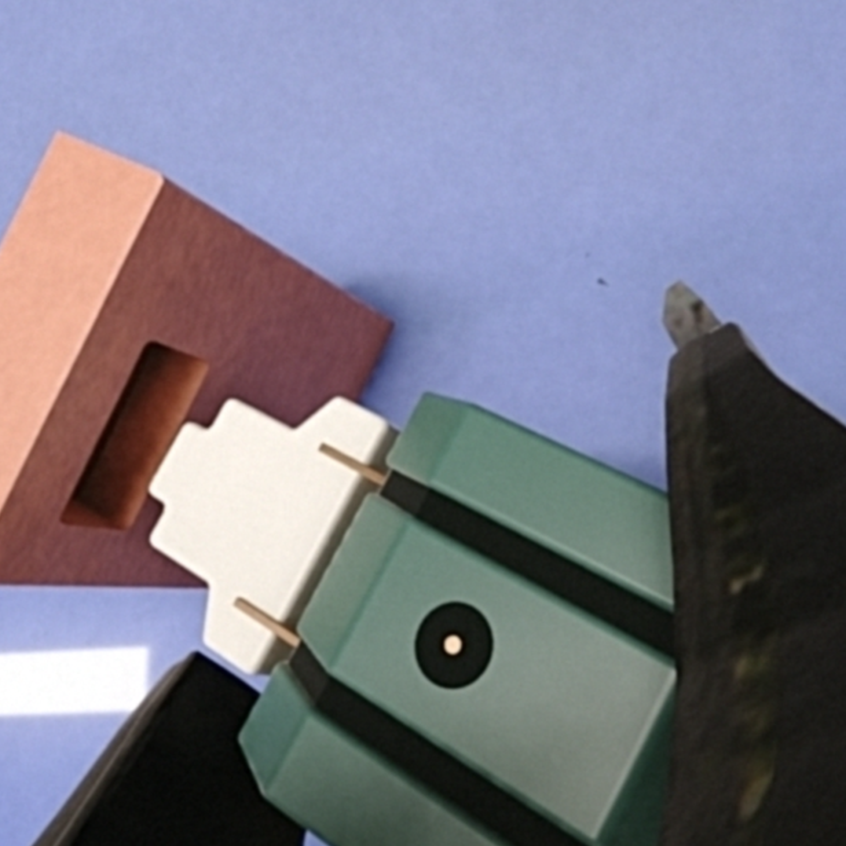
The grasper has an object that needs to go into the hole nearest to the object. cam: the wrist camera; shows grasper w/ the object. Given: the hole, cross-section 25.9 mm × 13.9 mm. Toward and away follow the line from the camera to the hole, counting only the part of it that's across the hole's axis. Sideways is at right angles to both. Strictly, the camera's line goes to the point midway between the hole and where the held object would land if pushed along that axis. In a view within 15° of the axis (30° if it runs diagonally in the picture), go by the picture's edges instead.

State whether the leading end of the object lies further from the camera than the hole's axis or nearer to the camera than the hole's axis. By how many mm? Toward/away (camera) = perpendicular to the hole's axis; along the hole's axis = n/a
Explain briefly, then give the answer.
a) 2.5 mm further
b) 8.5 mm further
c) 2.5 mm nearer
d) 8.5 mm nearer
Leading end at x=184, y=462, hole at x=137, y=438
Gap along the axis ≈ 10.0 mm
Pushed straight in, it lands at x=128, y=430
Its miss has a component of 12.3 px nearer to the camera
Scale that way ≈ 4.87 px/mm
Offset = 12.3 / 4.87 = 2.5 mm
=> c
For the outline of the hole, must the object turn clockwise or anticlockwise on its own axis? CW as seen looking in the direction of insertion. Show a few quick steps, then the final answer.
Across its leading end, its midline runs from x=164, y=497 to x=204, y=427
Matched to the hole, that would run from x=167, y=498 to x=202, y=426
So it's rolled about 5° clockwise
=> anticlockwise
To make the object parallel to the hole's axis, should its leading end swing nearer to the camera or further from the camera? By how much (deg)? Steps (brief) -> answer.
Leading end at x=184, y=462
50 mm back along its center line: x=509, y=654
If it were straight, that would be at x=522, y=651
The difference has a component of 9.1 px nearer to the camera
At about 2.29 px/mm, that's 9.1 / 2.29 = 4.0 mm
Its back end leans asin(4.0 / 50) = 5° that way, so its leading end points further from the camera
=> nearer, 5°
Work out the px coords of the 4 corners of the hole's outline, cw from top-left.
x=147, y=338, x=211, y=362, x=128, y=530, x=56, y=523
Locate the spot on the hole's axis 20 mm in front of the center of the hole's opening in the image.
x=251, y=502
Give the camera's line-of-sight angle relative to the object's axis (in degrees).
50°
